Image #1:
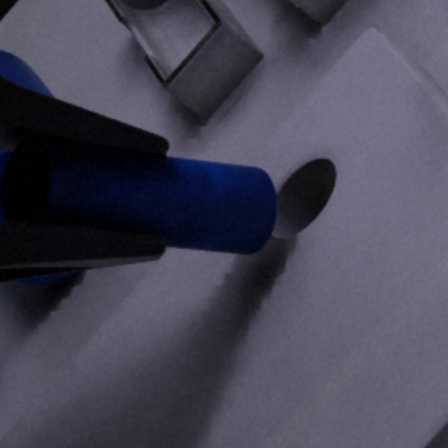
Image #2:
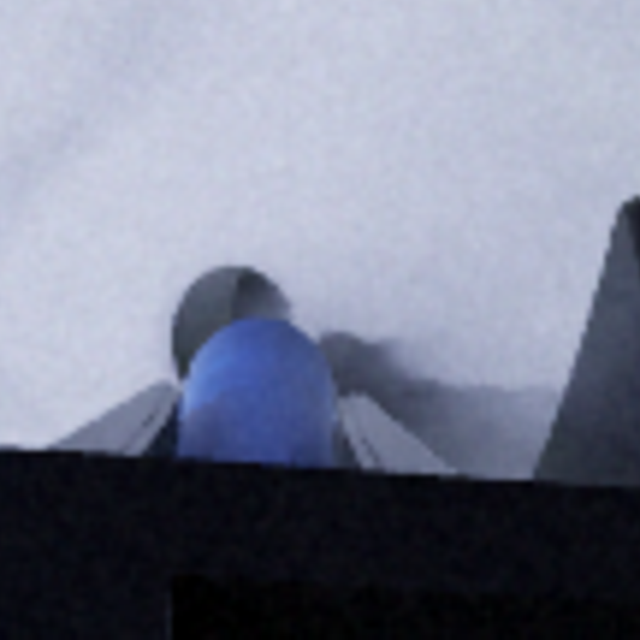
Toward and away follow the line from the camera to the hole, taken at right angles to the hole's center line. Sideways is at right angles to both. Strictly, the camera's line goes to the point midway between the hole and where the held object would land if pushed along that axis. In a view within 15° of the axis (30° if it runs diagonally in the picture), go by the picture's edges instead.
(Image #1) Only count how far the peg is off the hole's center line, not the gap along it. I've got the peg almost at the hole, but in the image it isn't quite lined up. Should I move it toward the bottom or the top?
top

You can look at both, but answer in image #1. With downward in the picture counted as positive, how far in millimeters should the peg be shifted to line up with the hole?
-7.4 mm

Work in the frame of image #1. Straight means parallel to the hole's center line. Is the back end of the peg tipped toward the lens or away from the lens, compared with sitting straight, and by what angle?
Toward the lens, 12°

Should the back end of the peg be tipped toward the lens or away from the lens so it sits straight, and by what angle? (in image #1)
Away from the lens, 12°

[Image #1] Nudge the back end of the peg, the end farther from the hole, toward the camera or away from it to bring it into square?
Away from it

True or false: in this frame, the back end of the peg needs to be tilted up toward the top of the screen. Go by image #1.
True
